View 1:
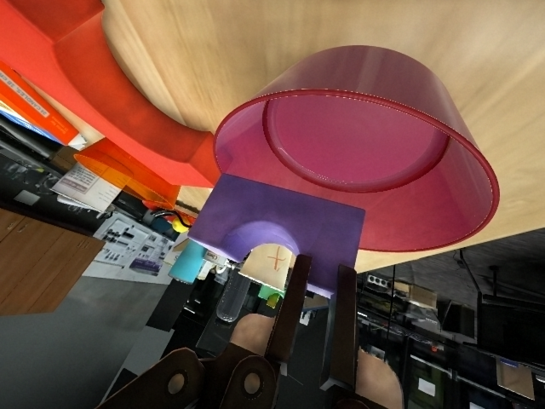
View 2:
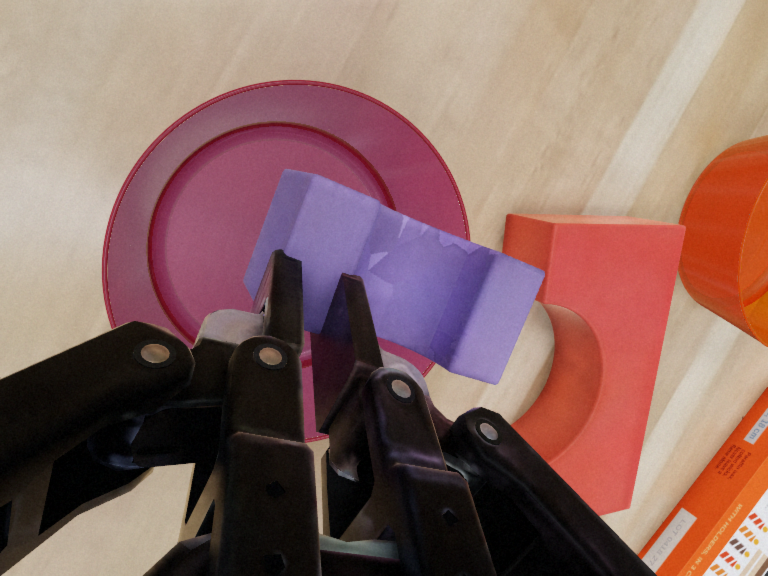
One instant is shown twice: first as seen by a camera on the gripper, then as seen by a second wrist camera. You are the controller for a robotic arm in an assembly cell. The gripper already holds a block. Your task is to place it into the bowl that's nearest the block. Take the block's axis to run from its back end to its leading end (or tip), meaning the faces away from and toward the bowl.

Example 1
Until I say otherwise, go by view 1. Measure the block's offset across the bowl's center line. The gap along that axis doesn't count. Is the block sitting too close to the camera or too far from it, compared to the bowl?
Too far
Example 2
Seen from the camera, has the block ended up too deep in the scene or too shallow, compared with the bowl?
Too deep
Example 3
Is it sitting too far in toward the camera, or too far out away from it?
Too far out away from it
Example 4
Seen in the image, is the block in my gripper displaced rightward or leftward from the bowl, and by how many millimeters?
Leftward, 15.9 mm
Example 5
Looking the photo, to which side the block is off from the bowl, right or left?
Left
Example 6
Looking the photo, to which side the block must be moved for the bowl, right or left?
Right
